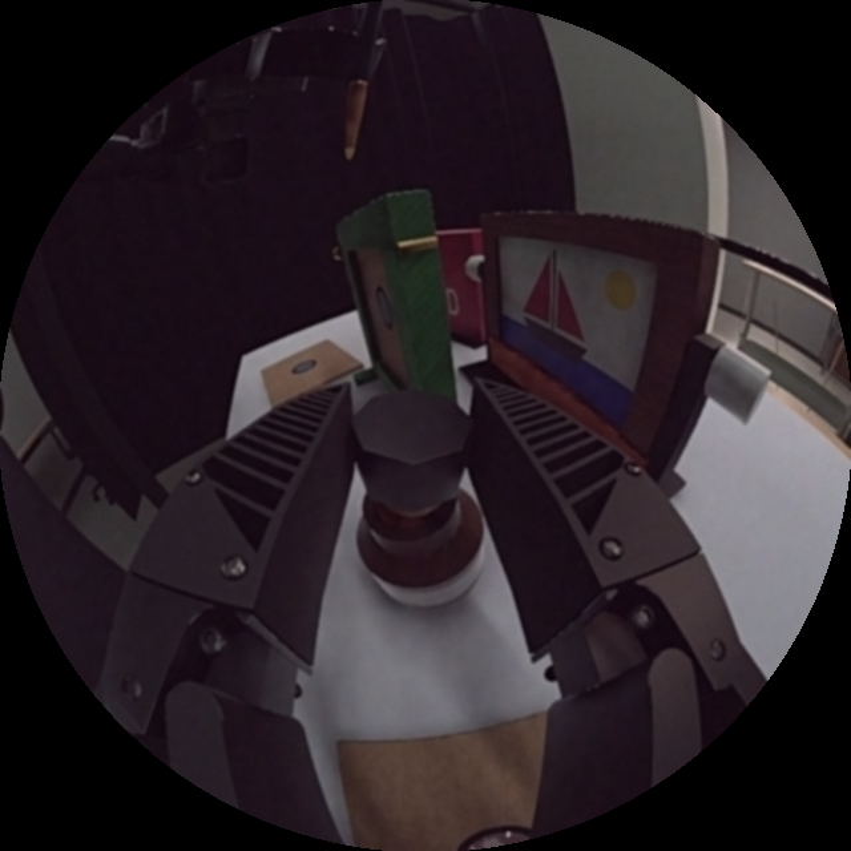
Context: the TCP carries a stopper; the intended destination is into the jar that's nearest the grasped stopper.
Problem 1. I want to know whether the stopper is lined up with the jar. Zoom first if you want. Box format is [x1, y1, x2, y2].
[310, 370, 540, 600]
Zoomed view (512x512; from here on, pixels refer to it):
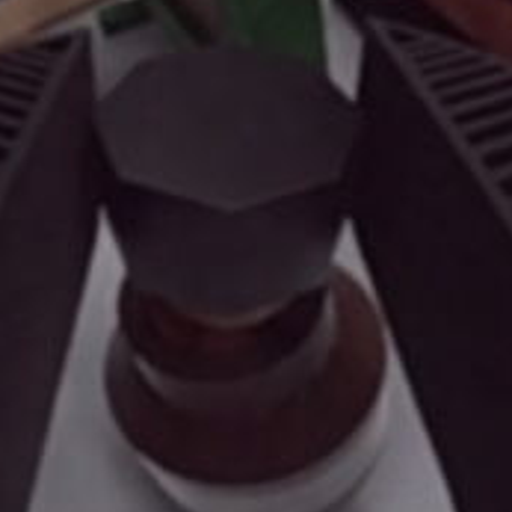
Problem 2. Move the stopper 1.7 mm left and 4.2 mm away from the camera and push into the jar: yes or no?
No. Tilt the stopper's top 11 degrees left, pivoting on its bottom. Then make that move, and guide it straight in.
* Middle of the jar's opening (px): (219, 287)
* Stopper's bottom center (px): (227, 274)
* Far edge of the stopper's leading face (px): (211, 225)
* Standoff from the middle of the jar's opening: 7.5 mm
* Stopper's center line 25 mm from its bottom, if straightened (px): (188, 144)
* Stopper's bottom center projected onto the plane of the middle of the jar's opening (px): (236, 304)
